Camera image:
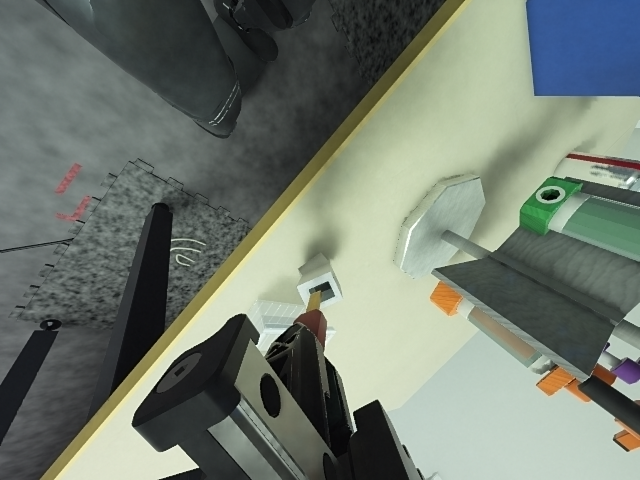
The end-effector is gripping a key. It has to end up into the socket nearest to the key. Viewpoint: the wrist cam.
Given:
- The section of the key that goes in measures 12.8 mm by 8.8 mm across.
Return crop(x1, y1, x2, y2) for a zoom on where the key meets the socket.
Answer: crop(260, 240, 360, 340)
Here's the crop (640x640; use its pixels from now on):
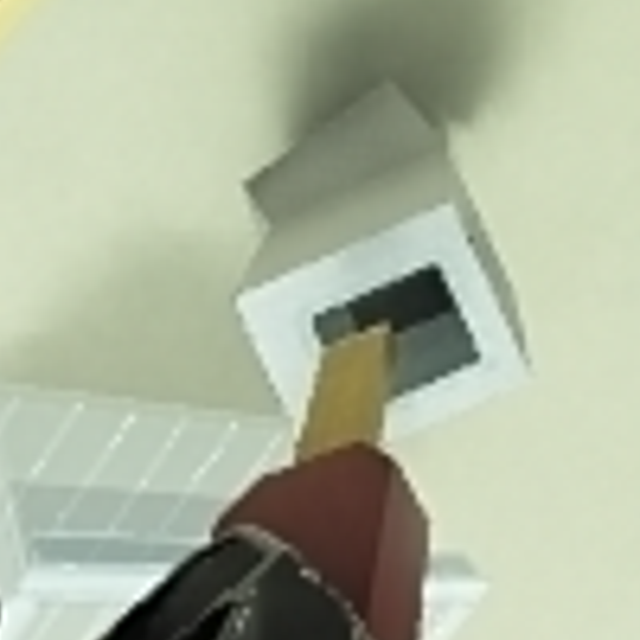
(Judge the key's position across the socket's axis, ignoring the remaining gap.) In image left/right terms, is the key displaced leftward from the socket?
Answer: Yes
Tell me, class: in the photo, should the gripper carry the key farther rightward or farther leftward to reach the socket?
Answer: It should carry it farther rightward.
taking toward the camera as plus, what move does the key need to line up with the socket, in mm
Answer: -2 mm
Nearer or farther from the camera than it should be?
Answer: nearer
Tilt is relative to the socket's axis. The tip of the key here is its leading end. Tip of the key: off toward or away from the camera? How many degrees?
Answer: Toward, 15°
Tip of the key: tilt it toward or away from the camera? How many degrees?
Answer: Away, 15°
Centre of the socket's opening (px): (395, 339)
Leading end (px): (361, 338)
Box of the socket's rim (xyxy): [308, 260, 483, 417]
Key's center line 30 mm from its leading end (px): (326, 500)
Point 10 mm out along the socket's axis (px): (393, 364)
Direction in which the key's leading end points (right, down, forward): [0.10, -0.30, 0.95]
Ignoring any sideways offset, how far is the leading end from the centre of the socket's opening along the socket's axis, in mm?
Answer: Unclear at this size: roughly 6 to 25 mm. A closer look would settle it.
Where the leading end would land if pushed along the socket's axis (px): (365, 316)
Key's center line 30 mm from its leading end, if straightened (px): (345, 429)
